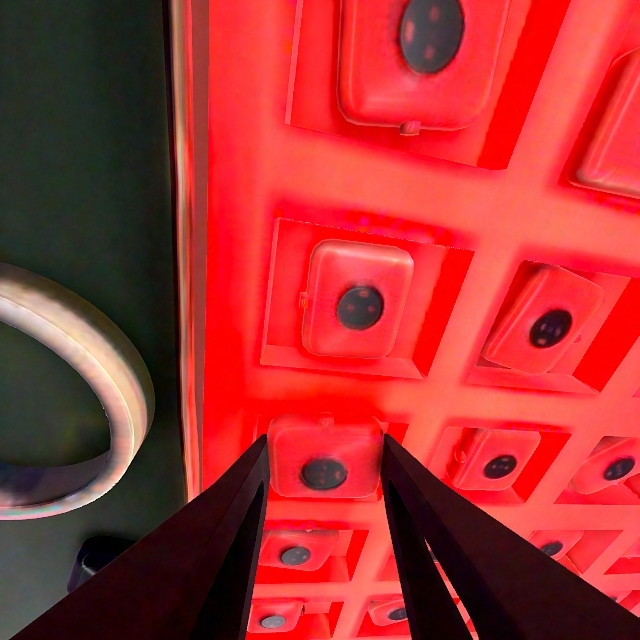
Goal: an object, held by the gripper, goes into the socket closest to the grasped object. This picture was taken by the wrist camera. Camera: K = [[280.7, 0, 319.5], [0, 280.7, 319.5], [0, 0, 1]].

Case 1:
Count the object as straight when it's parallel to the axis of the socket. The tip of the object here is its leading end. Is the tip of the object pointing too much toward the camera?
No
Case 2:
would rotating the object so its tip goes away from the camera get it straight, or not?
no
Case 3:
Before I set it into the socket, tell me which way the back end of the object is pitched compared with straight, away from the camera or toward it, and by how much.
Toward the camera by 3°
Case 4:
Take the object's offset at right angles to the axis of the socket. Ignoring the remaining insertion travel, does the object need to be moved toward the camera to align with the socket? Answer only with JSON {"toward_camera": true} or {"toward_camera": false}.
{"toward_camera": false}
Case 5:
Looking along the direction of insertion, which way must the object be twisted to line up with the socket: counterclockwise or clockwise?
clockwise
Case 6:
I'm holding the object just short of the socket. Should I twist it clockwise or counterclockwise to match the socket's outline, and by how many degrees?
Clockwise, 9 degrees.
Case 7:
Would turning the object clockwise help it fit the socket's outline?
Yes.
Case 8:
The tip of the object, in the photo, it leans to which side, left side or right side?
right
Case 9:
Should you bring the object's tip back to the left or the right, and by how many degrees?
The left, 5°
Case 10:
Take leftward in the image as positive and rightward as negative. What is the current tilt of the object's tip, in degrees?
-5°
